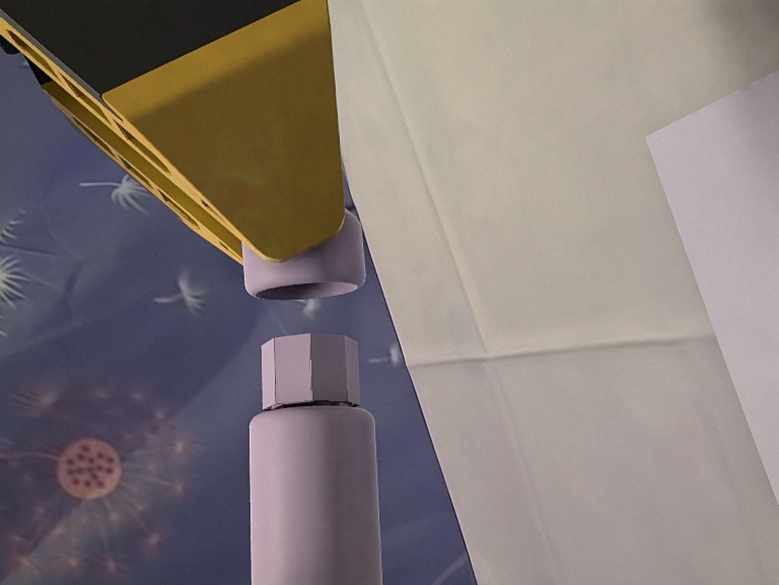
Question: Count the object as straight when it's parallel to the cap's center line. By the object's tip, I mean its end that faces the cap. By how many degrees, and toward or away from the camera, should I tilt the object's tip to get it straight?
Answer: 7 degrees, toward the camera.

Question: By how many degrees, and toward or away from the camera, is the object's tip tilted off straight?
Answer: 7 degrees, away from the camera.

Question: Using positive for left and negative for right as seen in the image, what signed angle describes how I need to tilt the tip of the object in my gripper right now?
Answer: 3°

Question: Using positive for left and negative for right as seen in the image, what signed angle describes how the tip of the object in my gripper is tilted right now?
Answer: -3°

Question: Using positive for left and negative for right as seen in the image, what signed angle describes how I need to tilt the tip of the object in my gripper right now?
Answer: 3°
